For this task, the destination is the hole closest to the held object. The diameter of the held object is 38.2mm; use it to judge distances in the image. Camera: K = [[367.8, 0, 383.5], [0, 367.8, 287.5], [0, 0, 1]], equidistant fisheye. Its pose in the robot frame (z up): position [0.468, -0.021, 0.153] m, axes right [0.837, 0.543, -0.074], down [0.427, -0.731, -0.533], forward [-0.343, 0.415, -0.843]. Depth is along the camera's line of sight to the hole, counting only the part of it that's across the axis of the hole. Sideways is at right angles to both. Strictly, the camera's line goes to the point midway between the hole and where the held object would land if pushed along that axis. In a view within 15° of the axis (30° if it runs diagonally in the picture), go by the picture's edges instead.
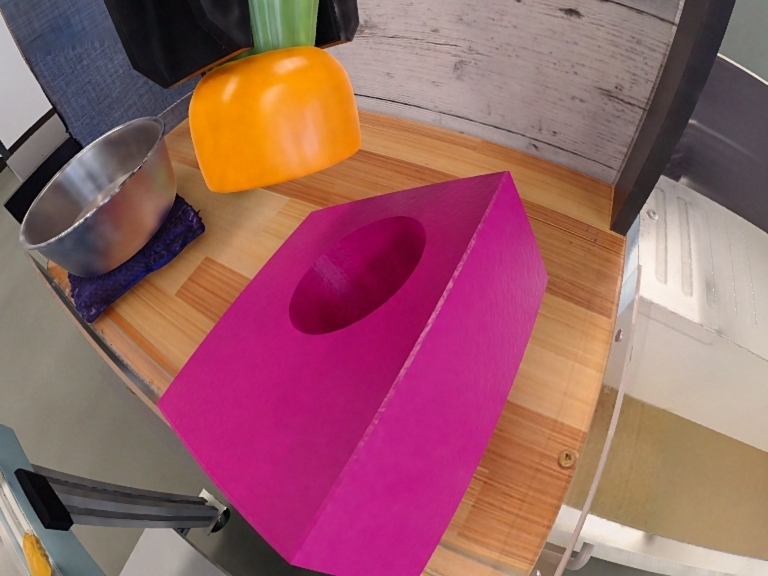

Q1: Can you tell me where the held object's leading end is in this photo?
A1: [284, 164]
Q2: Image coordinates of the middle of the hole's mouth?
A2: [353, 269]
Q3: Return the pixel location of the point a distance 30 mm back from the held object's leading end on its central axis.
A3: [256, 41]
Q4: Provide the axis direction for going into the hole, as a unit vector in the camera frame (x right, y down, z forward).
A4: [0.50, 0.68, 0.54]
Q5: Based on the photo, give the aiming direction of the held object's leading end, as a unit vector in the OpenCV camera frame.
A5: [0.15, 0.83, 0.54]
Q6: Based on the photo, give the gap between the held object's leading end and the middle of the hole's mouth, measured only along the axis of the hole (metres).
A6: 0.0284 m
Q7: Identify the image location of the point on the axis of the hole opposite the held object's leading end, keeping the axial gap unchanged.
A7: [280, 174]
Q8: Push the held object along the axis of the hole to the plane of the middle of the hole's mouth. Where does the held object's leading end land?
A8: [350, 251]
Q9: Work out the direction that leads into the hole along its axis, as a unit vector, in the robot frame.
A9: [0.53, 0.00, -0.85]
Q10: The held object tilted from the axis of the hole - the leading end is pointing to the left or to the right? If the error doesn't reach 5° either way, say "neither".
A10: left
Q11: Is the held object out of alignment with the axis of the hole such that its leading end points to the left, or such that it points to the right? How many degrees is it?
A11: left, 21.7°
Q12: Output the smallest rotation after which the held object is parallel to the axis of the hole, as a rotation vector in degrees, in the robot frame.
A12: [15, -13, 9]
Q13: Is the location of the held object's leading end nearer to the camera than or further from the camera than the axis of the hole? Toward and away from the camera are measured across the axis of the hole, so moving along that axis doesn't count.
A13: further
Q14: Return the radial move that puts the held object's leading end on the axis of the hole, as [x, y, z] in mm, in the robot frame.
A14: [6.1, -6.0, 3.8]
